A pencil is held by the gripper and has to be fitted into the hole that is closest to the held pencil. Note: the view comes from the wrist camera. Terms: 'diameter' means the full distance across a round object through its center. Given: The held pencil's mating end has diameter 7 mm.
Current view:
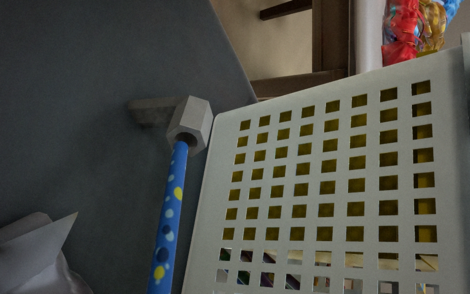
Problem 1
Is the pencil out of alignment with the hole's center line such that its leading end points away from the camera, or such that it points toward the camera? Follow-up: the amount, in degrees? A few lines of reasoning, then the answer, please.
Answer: Leading end at [180, 147]
50 mm back along its center line: [168, 225]
If it were straight, that would be at [152, 236]
The difference has a component of 13.0 px toward the camera
At about 1.78 px/mm, that's 13.0 / 1.78 = 7.3 mm
Its rear end leans asin(7.3 / 50) = 8° that way, so its leading end points away from the camera
Answer: Away, 8°
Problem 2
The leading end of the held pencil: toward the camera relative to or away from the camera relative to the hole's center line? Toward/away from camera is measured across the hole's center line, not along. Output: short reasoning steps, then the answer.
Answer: Leading end at [180, 147], hole at [185, 141]
Gap along the axis ≈ 2.7 mm
Pushed straight in, it lands at [181, 143]
Its miss has a component of 3.3 px away from the camera
Scale that way ≈ 1.67 px/mm
Offset = 3.3 / 1.67 = 2.0 mm
Answer: Away
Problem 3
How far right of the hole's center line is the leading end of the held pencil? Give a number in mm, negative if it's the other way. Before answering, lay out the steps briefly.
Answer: Leading end at [180, 147], hole at [185, 141]
Gap along the axis ≈ 2.7 mm
Pushed straight in, it lands at [181, 143]
Its miss has a component of 3.3 px left
Scale that way ≈ 2.2 px/mm
Offset = 3.3 / 2.2 = 1.5 mm
Answer: -1.5
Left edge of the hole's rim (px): [174, 137]
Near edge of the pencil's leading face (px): [182, 141]
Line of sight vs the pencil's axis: 33°
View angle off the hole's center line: 40°
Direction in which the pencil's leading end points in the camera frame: [-0.04, -0.53, 0.84]
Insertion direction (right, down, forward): [0.09, -0.62, 0.78]
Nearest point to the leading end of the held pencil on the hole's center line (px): [184, 145]
